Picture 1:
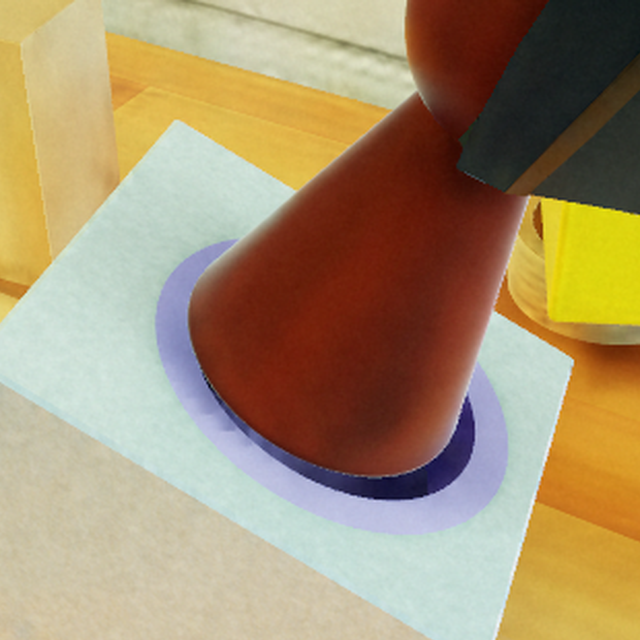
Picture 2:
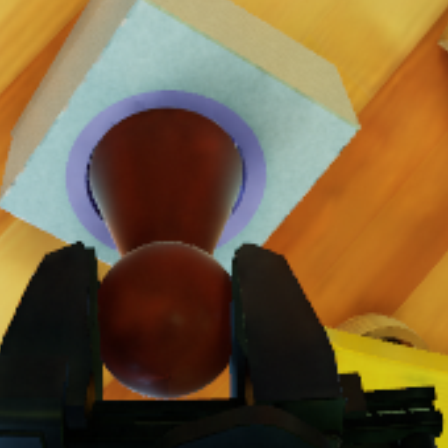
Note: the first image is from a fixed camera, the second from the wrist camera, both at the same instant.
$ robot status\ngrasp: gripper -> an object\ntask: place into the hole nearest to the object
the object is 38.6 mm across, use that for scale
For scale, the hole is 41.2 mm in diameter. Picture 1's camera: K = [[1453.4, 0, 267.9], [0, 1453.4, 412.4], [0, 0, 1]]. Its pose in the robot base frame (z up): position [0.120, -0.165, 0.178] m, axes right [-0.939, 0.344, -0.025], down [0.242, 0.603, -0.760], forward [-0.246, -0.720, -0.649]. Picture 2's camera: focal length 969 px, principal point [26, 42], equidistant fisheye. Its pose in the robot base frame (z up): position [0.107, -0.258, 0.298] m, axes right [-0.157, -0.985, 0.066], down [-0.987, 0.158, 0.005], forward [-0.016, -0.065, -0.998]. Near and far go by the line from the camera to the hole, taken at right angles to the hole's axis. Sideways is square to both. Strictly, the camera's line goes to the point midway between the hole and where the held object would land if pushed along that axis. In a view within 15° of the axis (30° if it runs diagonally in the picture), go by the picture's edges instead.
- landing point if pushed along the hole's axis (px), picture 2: [165, 168]
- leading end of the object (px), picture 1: [321, 362]
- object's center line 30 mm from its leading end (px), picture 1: [434, 194]
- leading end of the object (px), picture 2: [165, 173]
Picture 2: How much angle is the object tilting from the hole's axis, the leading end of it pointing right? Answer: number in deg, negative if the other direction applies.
1
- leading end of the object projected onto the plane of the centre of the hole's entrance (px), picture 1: [315, 372]
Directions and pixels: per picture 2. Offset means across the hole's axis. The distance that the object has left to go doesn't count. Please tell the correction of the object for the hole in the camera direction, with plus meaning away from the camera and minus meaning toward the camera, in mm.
+3.5 mm
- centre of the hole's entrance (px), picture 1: [338, 375]
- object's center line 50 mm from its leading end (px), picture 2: [166, 300]
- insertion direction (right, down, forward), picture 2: [0.10, -0.41, 0.91]
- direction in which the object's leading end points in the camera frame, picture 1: [-0.41, 0.63, 0.66]
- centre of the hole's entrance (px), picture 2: [166, 180]
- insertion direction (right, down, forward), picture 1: [-0.41, 0.64, 0.65]
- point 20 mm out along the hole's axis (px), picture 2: [167, 225]
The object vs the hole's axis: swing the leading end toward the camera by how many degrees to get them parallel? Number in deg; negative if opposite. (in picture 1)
1
